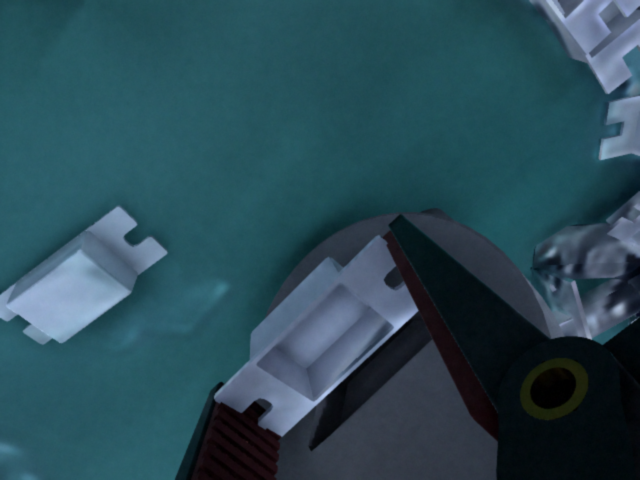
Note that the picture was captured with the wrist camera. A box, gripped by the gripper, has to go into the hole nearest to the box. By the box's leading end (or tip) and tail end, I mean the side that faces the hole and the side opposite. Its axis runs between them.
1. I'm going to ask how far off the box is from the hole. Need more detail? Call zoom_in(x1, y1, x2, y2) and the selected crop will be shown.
zoom_in(240, 160, 560, 480)
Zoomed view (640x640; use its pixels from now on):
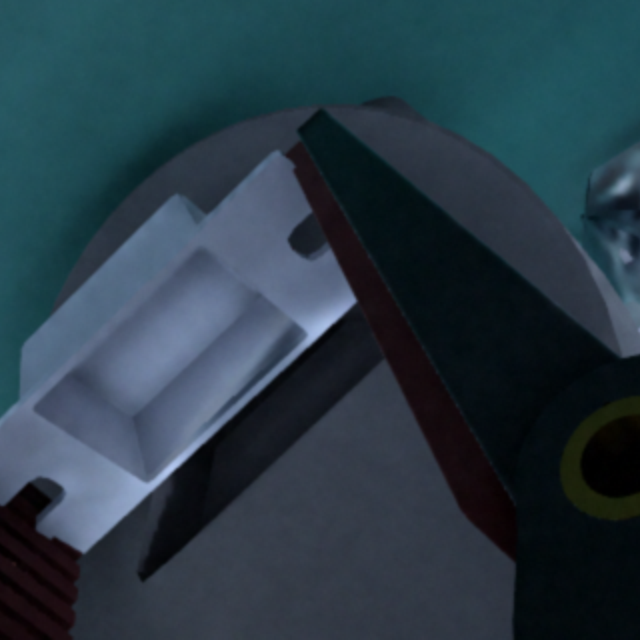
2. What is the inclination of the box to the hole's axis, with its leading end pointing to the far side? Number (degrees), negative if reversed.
-21
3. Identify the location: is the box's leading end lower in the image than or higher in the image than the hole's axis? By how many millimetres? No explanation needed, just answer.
Higher, 0.9 mm
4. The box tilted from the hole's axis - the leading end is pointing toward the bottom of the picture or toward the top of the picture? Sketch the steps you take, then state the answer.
Leading end at (222, 386)
20 mm back along its center line: (123, 309)
If it were straight, that would be at (138, 356)
The difference has a component of 39.7 px toward the top of the picture
At about 7.69 px/mm, that's 39.7 / 7.69 = 5.2 mm
Its tail end leans asin(5.2 / 20) = 15° that way, so its leading end points toward the bottom of the picture
Final answer: Down
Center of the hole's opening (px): (259, 406)
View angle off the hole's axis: 32°
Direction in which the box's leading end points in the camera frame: [0.70, 0.62, 0.36]
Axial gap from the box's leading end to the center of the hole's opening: 8.5 mm
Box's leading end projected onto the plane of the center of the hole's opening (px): (253, 397)
